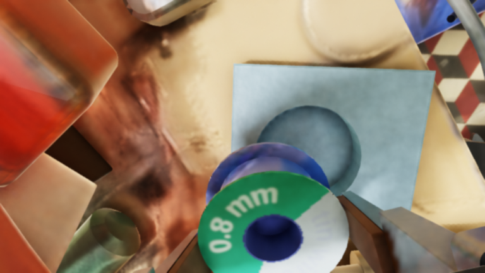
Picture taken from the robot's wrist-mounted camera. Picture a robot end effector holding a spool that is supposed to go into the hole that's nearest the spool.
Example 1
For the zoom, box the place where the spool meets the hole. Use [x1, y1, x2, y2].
[110, 3, 380, 273]
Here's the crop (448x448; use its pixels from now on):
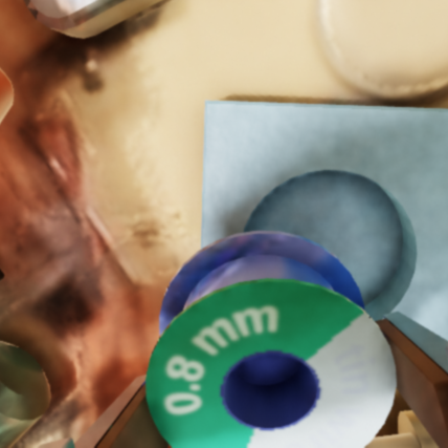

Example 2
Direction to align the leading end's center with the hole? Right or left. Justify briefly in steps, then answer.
Leading end at [261, 324], hole at [326, 257]
Gap along the axis ≈ 33.1 mm
Pushed straight in, it lands at [261, 283]
Its miss has a component of 68.5 px left
Scale that way ≈ 2.96 px/mm
Offset = 68.5 / 2.96 = 23.1 mm
Final answer: Right

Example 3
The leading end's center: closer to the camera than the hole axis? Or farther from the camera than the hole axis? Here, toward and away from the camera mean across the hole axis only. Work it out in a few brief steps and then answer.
Leading end at [261, 324], hole at [326, 257]
Gap along the axis ≈ 33.1 mm
Pushed straight in, it lands at [261, 283]
Its miss has a component of 14.8 px farther from the camera
Scale that way ≈ 2.81 px/mm
Offset = 14.8 / 2.81 = 5.3 mm
Final answer: Farther

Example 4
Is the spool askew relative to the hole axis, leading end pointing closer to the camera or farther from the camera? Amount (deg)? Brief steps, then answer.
If it were straight, the spool would be seen about 25° from end-on
It's seen about 34° from end-on
Its back end leans 34 - 25 = 9° farther from the camera, so its leading end points closer to the camera
Final answer: Closer, 9 degrees

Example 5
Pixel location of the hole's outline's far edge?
[340, 336]

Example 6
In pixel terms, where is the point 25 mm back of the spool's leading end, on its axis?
[269, 385]

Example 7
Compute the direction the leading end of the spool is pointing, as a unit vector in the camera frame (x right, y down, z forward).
[0.00, -0.37, 0.93]

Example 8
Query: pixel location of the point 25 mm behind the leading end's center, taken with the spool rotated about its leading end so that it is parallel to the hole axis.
[260, 370]
